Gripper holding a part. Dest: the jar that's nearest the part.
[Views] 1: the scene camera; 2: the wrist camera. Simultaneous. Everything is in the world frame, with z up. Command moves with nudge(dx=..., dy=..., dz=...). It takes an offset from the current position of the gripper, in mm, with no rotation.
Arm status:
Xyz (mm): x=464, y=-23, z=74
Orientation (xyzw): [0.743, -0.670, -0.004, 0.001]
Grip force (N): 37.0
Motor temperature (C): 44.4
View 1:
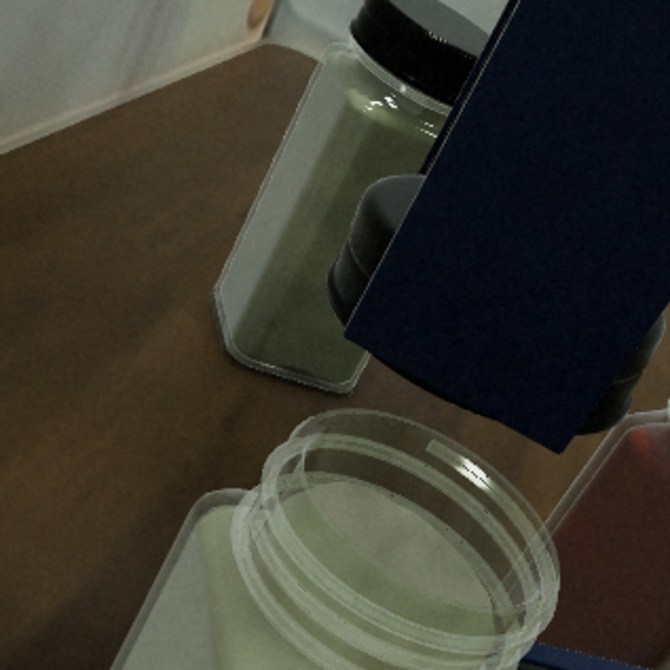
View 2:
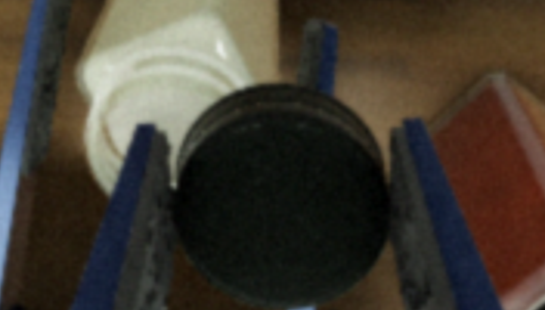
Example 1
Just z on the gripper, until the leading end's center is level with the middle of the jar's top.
nudge(dx=0, dy=0, dz=-10)
